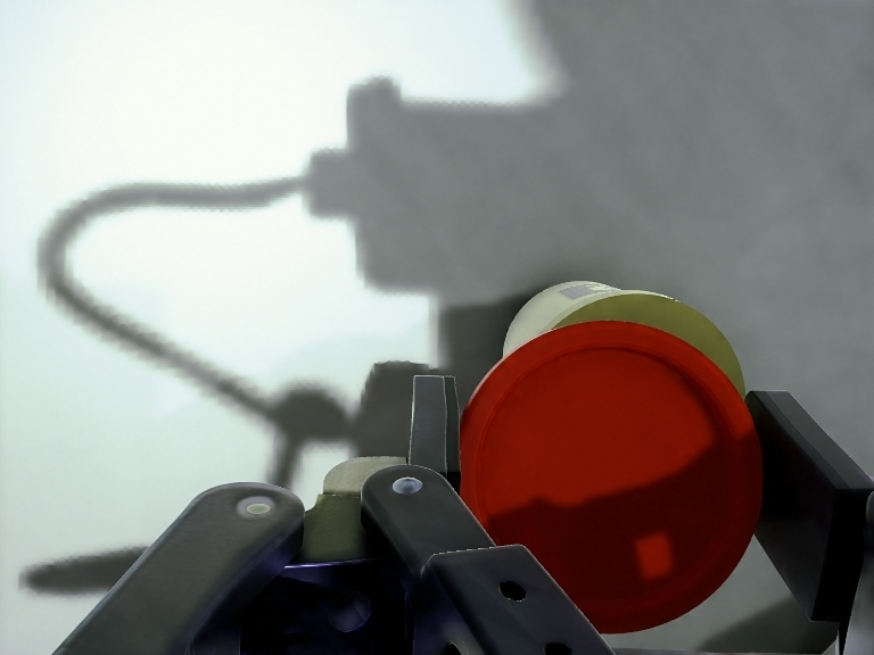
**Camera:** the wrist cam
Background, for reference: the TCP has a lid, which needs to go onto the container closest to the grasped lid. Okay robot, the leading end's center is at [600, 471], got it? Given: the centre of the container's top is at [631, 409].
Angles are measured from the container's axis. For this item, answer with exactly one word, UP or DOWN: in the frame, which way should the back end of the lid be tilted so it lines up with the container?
DOWN
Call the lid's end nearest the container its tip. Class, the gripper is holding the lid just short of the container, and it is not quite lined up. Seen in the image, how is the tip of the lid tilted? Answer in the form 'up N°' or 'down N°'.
down 12°
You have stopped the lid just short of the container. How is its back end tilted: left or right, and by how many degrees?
Left, 2°
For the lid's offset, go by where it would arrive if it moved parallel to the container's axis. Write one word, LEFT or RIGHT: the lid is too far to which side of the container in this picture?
LEFT
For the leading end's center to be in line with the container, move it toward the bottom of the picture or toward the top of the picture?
up
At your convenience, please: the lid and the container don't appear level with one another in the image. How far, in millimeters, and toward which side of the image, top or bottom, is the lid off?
Toward the bottom, 4 mm
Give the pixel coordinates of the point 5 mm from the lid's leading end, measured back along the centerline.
[606, 475]
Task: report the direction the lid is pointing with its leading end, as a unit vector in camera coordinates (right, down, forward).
[-0.03, 0.04, 1.00]
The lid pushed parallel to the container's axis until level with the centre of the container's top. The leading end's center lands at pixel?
[569, 428]
